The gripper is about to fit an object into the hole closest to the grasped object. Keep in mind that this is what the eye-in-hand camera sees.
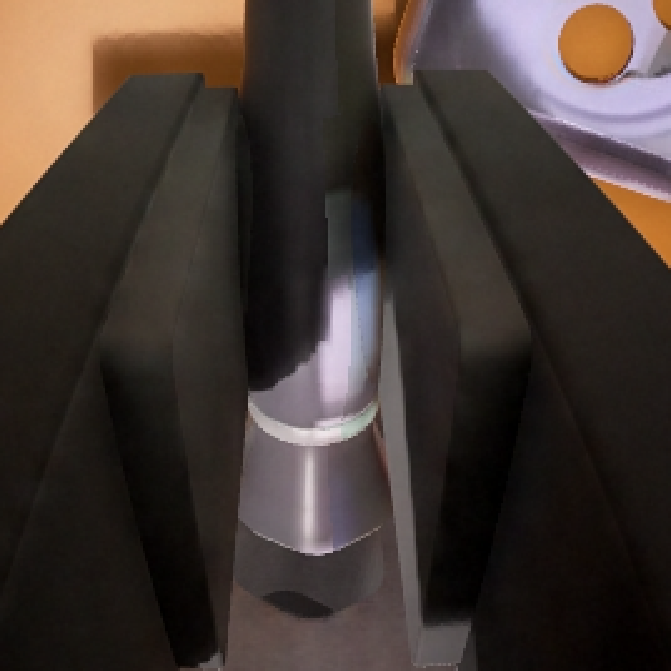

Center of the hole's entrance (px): (307, 550)
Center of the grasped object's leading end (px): (314, 498)
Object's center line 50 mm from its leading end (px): (308, 45)
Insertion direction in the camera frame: [-0.11, 0.89, 0.45]
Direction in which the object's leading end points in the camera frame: [0.02, 0.91, 0.41]
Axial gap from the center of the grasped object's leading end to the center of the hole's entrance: 11.0 mm
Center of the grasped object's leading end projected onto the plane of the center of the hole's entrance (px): (303, 553)
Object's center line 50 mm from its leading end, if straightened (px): (392, 57)
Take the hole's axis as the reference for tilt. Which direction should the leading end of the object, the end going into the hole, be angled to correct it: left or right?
left
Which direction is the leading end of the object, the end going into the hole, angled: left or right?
right
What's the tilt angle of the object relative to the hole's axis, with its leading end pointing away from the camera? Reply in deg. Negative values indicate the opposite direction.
-1
